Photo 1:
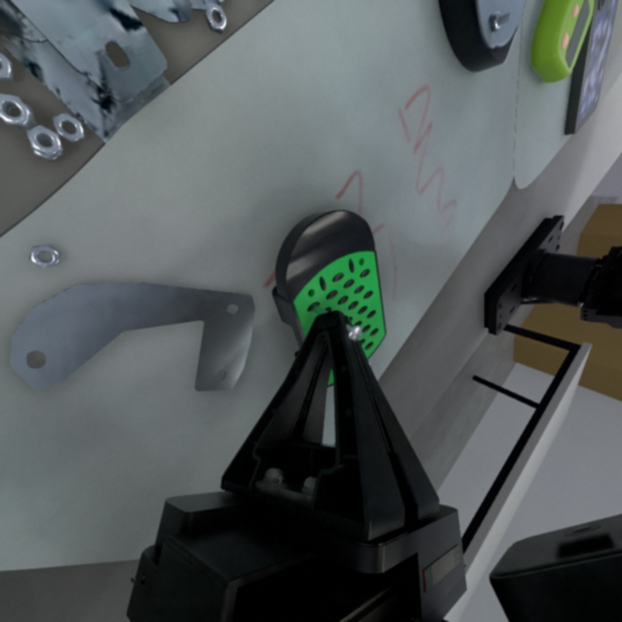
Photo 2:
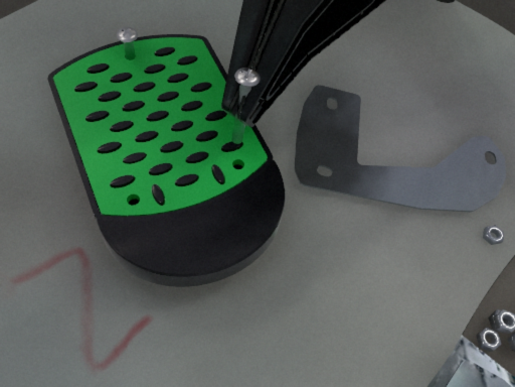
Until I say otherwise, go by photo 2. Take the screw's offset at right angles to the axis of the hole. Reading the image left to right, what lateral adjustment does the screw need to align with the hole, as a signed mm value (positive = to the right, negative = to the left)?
+1 mm
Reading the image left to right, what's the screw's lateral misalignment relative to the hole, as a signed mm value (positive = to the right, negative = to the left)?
-1 mm
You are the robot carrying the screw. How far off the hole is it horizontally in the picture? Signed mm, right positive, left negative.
-1 mm
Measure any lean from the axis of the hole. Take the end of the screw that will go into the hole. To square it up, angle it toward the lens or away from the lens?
Away from the lens
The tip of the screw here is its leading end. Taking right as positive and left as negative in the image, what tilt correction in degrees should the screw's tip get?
3°
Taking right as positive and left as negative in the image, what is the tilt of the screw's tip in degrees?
-3°
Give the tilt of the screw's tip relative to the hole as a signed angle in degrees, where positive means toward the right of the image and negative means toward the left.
-3°
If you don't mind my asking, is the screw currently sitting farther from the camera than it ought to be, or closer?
farther
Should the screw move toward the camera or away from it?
toward
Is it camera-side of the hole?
No.
